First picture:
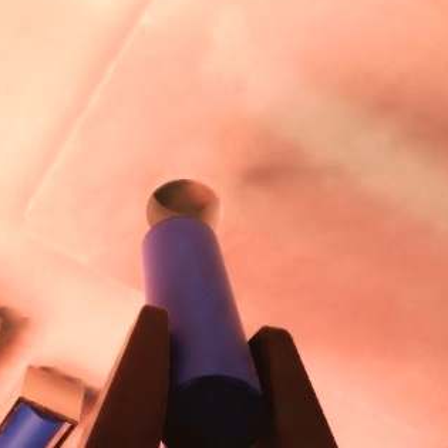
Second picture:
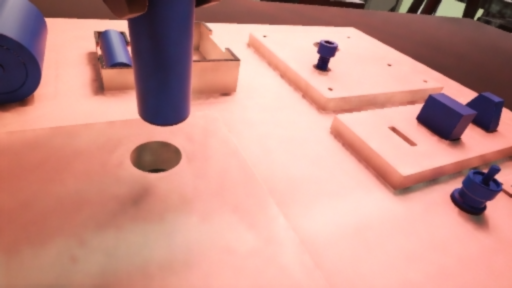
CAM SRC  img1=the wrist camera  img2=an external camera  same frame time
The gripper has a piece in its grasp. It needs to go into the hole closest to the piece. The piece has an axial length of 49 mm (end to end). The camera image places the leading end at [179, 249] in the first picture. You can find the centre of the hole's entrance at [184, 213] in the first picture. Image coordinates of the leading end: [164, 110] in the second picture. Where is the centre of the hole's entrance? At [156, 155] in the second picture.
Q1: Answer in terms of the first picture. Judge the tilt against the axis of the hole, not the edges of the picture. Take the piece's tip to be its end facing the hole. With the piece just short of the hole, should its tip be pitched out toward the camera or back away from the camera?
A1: Out toward the camera
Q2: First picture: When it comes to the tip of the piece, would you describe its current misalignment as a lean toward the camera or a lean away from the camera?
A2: Away
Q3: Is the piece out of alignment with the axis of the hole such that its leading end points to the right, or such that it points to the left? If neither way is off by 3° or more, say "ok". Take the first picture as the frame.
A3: Left
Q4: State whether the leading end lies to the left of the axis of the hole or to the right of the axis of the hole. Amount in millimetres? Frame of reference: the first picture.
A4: Left, 0.8 mm
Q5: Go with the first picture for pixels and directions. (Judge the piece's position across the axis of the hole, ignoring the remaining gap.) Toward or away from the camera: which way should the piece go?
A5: Away from the camera
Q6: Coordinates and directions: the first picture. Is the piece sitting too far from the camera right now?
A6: No
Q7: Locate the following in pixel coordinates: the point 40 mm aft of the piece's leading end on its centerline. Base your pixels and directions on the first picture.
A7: [203, 379]
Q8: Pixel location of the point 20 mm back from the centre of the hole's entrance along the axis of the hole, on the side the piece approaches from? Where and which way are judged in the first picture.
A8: [183, 264]
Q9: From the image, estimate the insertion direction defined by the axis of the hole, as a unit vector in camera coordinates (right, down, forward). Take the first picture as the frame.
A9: [0.05, -0.50, 0.87]
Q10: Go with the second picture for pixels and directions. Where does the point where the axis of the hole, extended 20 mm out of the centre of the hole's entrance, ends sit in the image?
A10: [154, 106]
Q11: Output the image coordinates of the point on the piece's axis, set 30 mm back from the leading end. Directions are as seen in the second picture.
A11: [161, 15]
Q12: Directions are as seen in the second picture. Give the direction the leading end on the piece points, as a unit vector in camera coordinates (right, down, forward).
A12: [-0.18, 0.70, 0.70]
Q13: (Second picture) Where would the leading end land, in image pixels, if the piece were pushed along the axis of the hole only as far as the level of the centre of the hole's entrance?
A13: [165, 159]
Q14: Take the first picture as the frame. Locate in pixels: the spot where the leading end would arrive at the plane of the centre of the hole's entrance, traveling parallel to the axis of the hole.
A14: [181, 199]
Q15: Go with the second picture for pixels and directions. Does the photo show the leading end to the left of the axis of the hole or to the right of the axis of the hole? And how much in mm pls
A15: Right, 3.0 mm
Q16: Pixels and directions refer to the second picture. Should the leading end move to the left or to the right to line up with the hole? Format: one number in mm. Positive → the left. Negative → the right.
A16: 3.0
